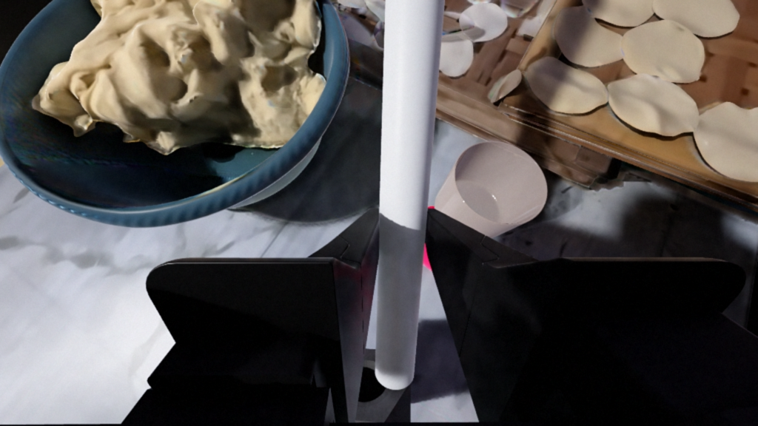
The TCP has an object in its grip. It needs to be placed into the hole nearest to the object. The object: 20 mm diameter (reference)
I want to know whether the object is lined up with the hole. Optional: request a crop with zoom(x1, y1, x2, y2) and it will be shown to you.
zoom(270, 196, 500, 426)
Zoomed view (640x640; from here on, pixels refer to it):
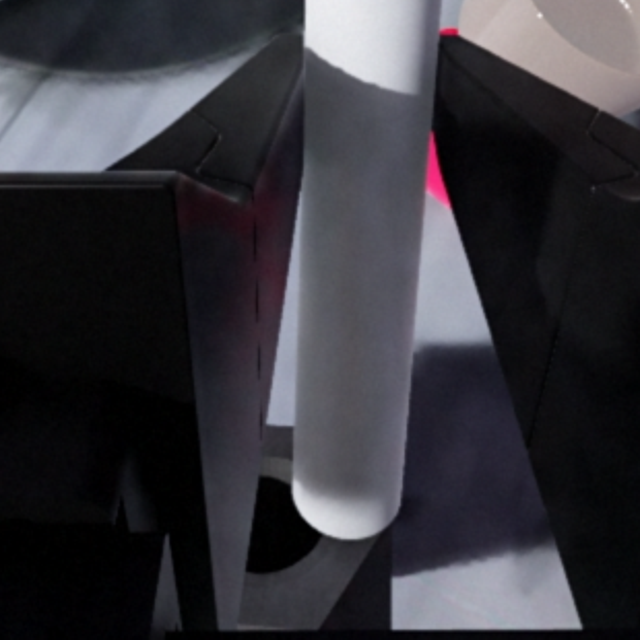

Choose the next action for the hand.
Tilt the object's back end 3 degrees left, pivoting on its leading end. Move the object 15.1 mm left and 2.1 mm towards the camera. Then push it straight in.
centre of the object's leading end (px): [346, 488]
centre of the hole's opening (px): [264, 510]
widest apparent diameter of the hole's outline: 129 px
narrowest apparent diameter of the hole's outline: 114 px
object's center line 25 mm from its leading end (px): [352, 376]
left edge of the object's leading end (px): [292, 489]
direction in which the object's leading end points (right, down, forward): [-0.03, 0.96, 0.27]
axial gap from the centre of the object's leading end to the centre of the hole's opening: 1.6 mm
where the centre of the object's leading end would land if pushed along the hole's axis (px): [346, 495]
